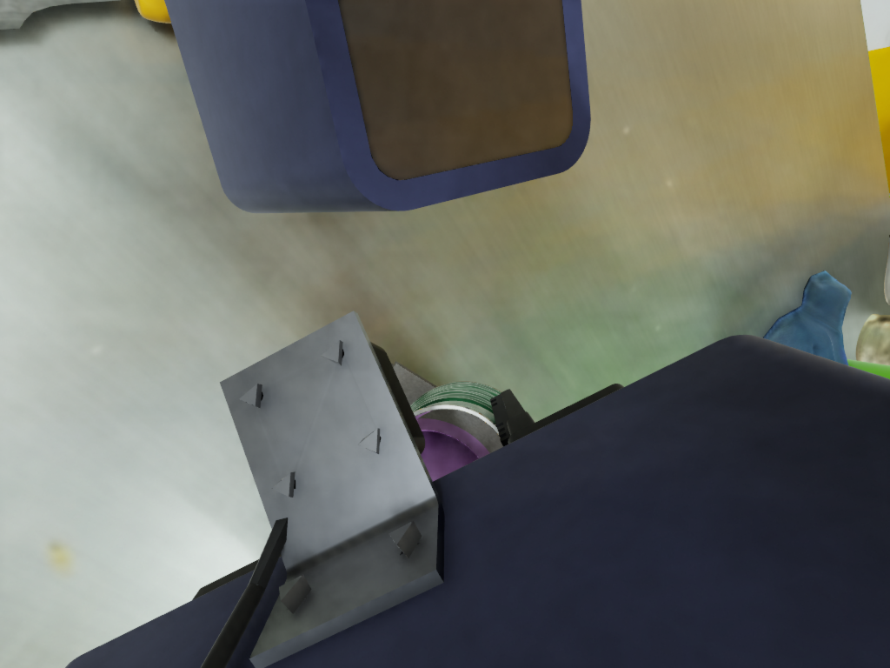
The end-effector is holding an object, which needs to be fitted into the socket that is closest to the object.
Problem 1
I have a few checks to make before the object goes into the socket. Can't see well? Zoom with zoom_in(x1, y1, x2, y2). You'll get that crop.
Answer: zoom_in(170, 198, 640, 668)
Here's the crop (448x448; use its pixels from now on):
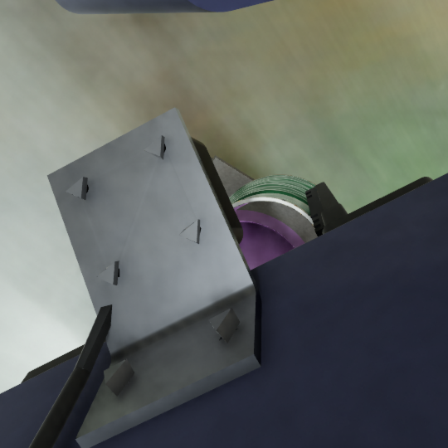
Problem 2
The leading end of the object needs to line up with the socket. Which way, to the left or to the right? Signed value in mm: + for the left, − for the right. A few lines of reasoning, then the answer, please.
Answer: Leading end at [281, 244], socket at [240, 292]
Gap along the axis ≈ 12.5 mm
Pushed straight in, it lands at [281, 244]
Its miss has a component of 40.6 px to the right
Scale that way ≈ 2.31 px/mm
Offset = 40.6 / 2.31 = 17.6 mm
Answer: 17.6
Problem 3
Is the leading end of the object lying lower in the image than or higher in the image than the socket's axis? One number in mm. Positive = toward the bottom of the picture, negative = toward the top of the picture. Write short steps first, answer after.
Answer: Leading end at [281, 244], socket at [240, 292]
Gap along the axis ≈ 12.5 mm
Pushed straight in, it lands at [281, 244]
Its miss has a component of 47.7 px toward the top of the picture
Scale that way ≈ 2.39 px/mm
Offset = 47.7 / 2.39 = 20.0 mm
Answer: -20.0
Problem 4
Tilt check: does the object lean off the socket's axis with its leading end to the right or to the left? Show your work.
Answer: Leading end at [281, 244]
30 mm back along its center line: [272, 255]
If it were straight, that would be at [281, 246]
The difference has a component of 9.0 px to the left
At about 2.83 px/mm, that's 9.0 / 2.83 = 3.2 mm
Its tail end leans asin(3.2 / 30) = 6° that way, so its leading end points to the right
Answer: Right
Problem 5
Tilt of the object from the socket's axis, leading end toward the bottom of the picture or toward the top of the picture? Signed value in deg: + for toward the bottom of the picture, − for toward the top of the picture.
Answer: -6
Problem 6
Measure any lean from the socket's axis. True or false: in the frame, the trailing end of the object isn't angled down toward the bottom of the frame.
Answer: False
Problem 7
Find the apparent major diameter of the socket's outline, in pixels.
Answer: 146
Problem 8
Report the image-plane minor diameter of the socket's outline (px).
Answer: 139
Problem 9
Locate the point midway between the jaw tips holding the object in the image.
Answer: [260, 238]
